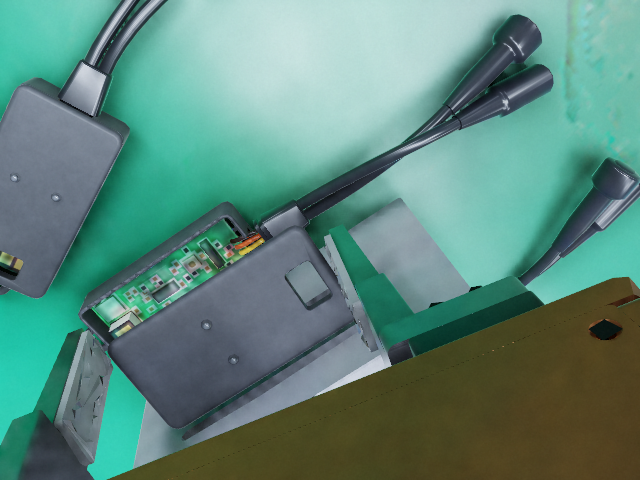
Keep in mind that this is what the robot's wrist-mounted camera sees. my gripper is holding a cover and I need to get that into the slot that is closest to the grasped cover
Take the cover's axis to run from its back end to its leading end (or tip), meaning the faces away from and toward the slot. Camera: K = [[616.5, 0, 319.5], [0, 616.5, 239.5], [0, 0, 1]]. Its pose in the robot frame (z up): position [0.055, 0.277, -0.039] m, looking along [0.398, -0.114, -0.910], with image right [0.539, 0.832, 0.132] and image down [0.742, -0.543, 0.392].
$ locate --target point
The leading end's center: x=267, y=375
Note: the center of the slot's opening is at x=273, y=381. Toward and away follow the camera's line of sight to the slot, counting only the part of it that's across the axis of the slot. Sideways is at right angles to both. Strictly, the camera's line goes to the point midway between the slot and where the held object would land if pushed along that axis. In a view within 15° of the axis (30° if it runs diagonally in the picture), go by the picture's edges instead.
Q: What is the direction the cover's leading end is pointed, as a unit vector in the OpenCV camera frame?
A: [0.53, 0.79, 0.30]
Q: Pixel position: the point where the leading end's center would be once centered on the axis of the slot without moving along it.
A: x=268, y=375
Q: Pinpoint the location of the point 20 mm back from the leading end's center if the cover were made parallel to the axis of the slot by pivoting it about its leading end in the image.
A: x=228, y=329
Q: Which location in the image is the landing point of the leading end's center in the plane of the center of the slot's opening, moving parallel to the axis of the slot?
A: x=272, y=381
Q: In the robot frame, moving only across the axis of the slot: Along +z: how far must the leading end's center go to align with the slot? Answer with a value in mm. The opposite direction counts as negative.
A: 0.5
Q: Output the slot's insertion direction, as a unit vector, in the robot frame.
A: [1.00, 0.00, 0.00]
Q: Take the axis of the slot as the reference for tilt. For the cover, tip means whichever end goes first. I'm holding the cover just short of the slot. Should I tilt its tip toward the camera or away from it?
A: Away from the camera.
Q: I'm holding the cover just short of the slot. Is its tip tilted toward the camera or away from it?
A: Toward the camera.
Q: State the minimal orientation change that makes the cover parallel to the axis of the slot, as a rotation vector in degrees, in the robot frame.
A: [0, 6, 1]
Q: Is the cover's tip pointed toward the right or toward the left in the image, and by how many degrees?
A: Toward the left, 3°
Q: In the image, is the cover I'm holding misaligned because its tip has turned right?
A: No
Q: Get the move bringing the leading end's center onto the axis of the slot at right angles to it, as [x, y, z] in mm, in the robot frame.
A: [0.0, 0.2, 0.5]
